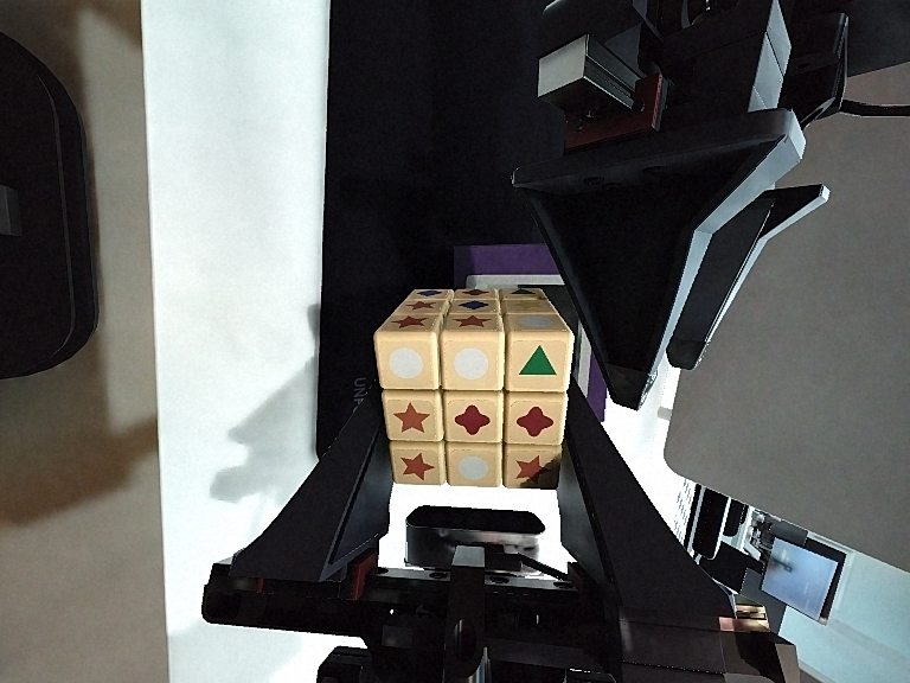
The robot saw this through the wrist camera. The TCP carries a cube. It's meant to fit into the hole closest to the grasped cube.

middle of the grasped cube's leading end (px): [476, 347]
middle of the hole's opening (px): [525, 337]
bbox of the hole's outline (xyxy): [474, 284, 585, 392]
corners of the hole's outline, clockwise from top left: [474, 284], [585, 284], [577, 392], [474, 382]
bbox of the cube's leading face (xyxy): [413, 287, 541, 400]
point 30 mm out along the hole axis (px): [519, 350]
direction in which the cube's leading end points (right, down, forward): [0.09, -0.38, 0.92]
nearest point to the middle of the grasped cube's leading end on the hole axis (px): [517, 355]
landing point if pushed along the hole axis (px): [492, 331]
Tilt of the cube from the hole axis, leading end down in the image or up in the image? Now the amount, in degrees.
9° up
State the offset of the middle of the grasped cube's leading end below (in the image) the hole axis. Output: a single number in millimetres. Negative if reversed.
-2.1
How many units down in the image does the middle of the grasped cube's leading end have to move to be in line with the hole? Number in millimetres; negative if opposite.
2.1
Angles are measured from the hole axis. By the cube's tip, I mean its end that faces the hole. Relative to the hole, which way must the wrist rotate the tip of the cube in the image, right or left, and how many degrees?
Right, 12 degrees
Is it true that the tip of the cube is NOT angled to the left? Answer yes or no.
no
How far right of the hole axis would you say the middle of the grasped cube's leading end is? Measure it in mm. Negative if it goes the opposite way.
-19.3
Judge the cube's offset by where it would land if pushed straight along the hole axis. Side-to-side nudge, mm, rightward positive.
19.3 mm
